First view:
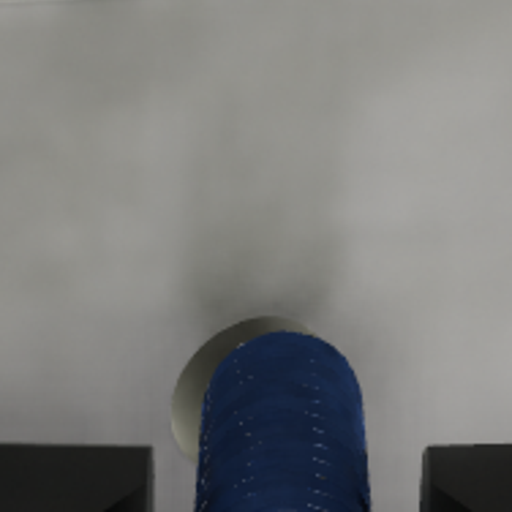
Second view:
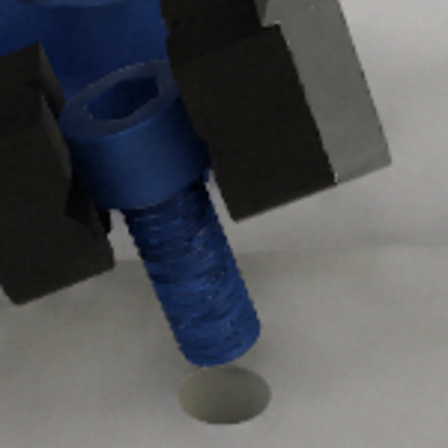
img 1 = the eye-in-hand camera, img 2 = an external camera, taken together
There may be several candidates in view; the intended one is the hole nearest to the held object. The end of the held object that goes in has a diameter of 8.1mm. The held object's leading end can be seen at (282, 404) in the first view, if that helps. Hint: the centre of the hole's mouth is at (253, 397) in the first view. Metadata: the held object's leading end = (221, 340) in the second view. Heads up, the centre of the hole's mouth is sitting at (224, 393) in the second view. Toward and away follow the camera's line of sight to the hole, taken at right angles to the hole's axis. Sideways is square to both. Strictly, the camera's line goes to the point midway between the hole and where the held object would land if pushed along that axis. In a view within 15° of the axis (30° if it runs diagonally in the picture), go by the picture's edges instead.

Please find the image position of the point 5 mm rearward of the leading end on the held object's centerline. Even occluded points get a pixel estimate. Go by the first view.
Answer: (282, 457)

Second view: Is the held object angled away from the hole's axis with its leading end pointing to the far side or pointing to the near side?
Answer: Near side

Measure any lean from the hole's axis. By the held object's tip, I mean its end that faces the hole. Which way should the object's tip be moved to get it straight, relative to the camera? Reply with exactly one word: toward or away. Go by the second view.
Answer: away

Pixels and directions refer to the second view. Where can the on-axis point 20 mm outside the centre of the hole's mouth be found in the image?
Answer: (224, 225)

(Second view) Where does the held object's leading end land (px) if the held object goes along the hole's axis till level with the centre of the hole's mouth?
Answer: (221, 376)

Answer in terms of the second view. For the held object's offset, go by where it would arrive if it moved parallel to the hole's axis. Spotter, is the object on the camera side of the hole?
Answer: No

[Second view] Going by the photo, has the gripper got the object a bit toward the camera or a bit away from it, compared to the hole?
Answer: A bit away from the camera, 3 mm.

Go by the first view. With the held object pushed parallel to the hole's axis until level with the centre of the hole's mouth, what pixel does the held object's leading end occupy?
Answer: (256, 352)

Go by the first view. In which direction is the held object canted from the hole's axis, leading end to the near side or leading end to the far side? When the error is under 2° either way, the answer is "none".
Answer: Far side

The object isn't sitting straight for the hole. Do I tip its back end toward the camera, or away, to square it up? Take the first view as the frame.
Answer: Away
